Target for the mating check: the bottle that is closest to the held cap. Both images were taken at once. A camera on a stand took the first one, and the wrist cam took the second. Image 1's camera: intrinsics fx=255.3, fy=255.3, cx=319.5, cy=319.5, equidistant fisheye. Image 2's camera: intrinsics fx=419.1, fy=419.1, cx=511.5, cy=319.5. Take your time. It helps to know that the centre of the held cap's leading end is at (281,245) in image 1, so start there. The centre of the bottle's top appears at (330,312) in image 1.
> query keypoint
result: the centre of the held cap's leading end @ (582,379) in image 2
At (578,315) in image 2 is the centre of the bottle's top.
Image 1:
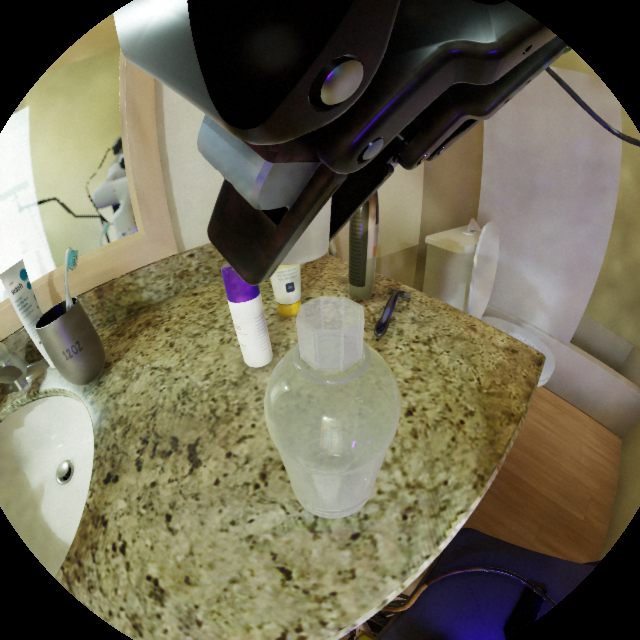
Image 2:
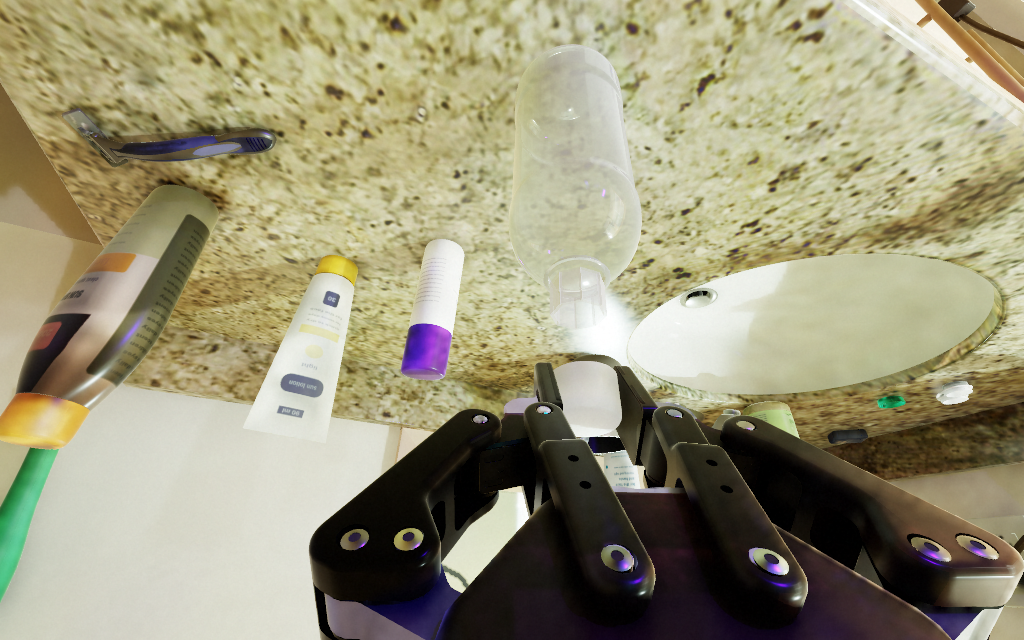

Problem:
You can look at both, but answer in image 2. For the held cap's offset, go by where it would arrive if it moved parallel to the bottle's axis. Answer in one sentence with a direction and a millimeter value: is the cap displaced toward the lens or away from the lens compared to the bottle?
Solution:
It is displaced 14.7 mm away from the lens.

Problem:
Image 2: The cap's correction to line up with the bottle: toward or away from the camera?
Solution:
Toward

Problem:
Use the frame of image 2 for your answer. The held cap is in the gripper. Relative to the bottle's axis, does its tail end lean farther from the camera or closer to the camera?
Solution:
Closer

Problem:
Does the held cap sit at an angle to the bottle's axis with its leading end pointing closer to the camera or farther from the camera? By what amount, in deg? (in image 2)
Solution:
Farther, 7°

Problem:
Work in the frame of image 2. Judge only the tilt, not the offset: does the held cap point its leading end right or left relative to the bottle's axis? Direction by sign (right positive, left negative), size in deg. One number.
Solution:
-1
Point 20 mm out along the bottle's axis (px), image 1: (328,252)
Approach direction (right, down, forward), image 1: [0.05, 0.83, 0.56]
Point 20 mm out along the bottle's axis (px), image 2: (581,360)
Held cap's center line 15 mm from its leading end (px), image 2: (585,413)
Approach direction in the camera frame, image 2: [0.03, -0.85, 0.52]
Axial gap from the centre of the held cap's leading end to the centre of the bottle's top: 21.2 mm
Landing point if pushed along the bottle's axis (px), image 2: (579,333)
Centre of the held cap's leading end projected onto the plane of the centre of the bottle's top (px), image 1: (289,306)
